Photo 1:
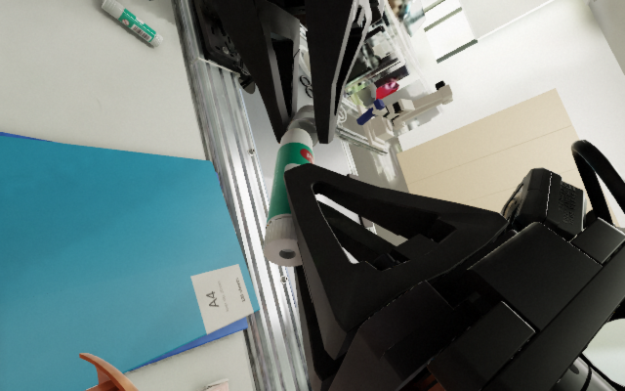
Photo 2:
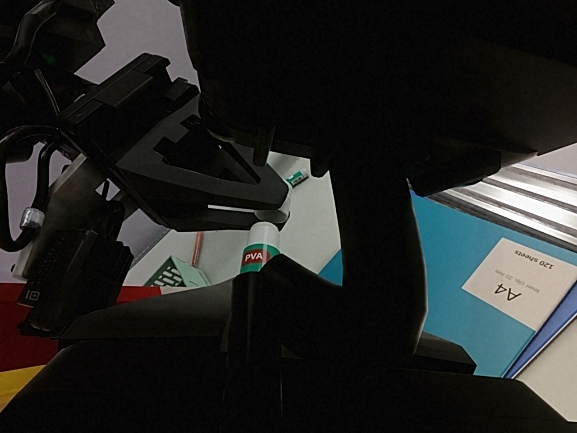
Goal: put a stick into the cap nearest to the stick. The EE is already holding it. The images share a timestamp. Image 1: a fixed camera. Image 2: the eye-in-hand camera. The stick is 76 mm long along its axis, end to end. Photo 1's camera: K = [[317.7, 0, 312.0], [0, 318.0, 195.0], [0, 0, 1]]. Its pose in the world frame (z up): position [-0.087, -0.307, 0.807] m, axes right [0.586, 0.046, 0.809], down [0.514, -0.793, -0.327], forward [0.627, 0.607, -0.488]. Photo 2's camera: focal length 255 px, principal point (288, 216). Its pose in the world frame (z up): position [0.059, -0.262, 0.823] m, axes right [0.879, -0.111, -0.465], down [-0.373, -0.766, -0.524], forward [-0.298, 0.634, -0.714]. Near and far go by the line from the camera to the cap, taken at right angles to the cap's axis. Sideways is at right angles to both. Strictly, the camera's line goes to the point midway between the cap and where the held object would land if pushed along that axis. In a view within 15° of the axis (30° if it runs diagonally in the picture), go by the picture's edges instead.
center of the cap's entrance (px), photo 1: (302, 134)
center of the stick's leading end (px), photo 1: (297, 139)
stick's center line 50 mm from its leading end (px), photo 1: (291, 205)
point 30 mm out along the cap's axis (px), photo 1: (286, 161)
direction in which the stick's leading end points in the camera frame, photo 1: [0.01, -0.70, 0.71]
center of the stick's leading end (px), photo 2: (264, 230)
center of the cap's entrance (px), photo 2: (270, 215)
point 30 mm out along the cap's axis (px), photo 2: (260, 265)
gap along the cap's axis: 9.9 mm
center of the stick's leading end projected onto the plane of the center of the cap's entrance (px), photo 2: (267, 215)
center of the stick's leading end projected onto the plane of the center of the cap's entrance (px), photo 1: (302, 131)
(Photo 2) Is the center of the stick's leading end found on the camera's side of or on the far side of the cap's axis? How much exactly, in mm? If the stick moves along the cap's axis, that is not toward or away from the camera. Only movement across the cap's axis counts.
far side, 0.5 mm
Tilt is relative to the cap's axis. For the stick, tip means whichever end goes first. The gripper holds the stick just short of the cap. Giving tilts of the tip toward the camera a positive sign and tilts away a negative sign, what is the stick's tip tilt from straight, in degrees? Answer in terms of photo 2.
-15°
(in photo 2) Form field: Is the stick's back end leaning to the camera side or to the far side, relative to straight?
The back end leans 15° to the camera side.
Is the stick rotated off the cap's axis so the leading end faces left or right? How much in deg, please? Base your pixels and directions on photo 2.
left, 5°
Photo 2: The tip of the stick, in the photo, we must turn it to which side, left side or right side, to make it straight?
right
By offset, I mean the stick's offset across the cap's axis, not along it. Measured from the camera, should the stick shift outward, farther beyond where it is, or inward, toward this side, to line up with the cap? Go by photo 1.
Outward
